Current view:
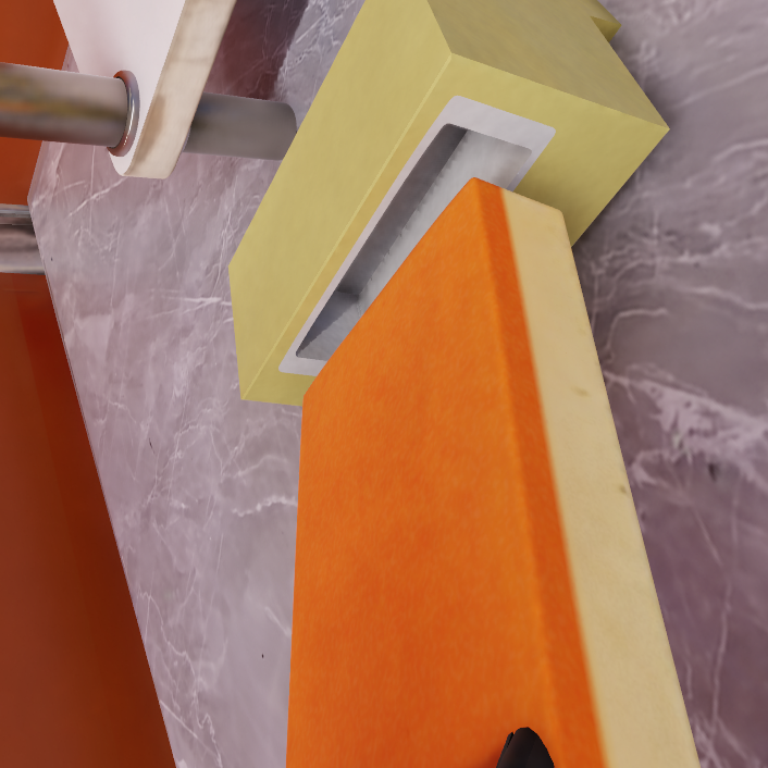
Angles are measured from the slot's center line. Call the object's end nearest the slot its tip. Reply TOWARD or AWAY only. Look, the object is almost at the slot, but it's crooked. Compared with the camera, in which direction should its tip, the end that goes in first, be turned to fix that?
TOWARD

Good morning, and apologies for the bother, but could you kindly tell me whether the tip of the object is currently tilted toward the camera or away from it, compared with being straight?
Away

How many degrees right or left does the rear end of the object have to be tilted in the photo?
9° right.

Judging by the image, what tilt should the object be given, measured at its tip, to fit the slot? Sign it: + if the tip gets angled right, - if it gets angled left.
-9°

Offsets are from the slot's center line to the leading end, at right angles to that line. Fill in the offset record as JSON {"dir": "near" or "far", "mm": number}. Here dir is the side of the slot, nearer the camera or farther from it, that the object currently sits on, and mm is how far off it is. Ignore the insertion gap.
{"dir": "near", "mm": 2.3}

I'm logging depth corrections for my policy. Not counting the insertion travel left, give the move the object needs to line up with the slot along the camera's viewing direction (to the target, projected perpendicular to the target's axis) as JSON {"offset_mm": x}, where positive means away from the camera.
{"offset_mm": 2.3}

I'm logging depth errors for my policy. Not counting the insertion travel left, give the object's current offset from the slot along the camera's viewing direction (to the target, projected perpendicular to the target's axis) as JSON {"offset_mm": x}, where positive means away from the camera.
{"offset_mm": -2.3}
